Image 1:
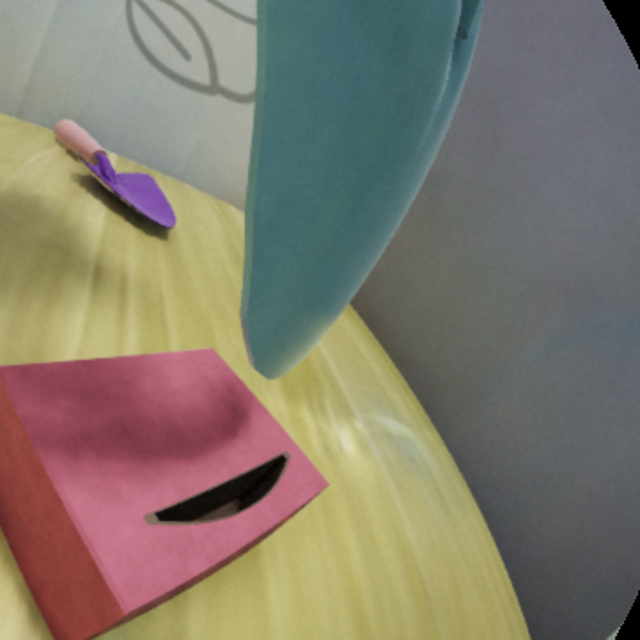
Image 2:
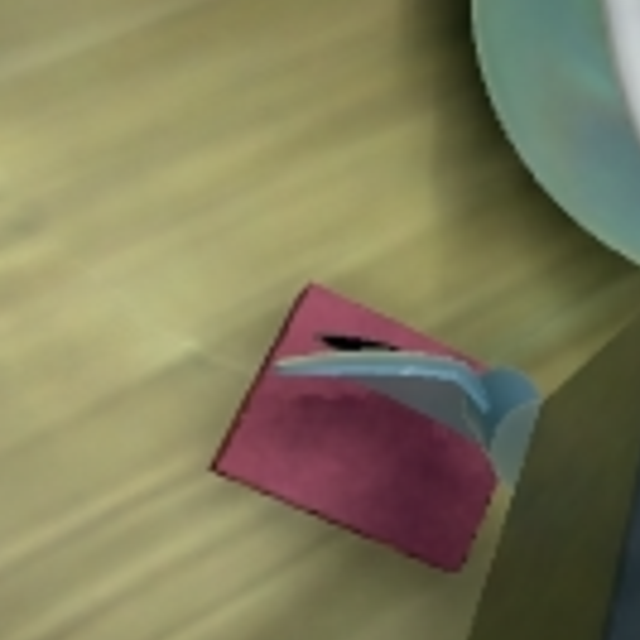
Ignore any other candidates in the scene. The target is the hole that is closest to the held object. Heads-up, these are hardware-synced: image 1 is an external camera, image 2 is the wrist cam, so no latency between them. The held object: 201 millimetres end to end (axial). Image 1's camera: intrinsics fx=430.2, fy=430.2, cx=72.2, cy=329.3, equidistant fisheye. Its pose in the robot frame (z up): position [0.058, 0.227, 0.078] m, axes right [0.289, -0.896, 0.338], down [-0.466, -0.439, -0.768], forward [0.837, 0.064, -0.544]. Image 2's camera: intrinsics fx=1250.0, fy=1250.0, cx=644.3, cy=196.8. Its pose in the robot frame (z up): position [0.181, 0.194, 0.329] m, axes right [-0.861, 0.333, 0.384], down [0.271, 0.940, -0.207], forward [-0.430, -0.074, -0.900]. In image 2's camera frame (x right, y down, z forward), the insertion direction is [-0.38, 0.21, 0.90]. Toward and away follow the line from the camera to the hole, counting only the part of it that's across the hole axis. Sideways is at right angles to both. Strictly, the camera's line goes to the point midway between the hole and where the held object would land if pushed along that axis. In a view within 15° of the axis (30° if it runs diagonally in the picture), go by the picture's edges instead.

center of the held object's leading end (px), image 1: [273, 376]
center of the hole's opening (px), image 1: [240, 493]
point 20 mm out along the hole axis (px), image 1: [309, 421]
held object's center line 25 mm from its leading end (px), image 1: [347, 246]
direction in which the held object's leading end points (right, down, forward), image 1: [-0.27, 0.81, 0.52]
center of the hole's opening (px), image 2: [403, 365]
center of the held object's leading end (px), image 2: [397, 397]
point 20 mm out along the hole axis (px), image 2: [422, 358]
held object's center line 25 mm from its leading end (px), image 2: [424, 400]
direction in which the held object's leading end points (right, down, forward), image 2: [-0.40, 0.13, 0.91]
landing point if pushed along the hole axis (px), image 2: [380, 403]
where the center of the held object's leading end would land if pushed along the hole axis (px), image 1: [213, 450]
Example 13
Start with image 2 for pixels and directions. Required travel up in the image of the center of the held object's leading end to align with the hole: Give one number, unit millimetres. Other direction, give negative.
9
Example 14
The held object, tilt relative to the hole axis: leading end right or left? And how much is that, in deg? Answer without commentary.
0.8° left
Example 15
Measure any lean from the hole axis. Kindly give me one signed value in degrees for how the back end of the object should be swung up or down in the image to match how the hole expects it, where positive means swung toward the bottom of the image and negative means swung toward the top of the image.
-4.5°
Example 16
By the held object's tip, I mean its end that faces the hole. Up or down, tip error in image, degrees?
Up 4.5°
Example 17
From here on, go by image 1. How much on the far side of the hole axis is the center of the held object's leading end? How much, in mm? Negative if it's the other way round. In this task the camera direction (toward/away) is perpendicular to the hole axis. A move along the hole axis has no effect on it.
4
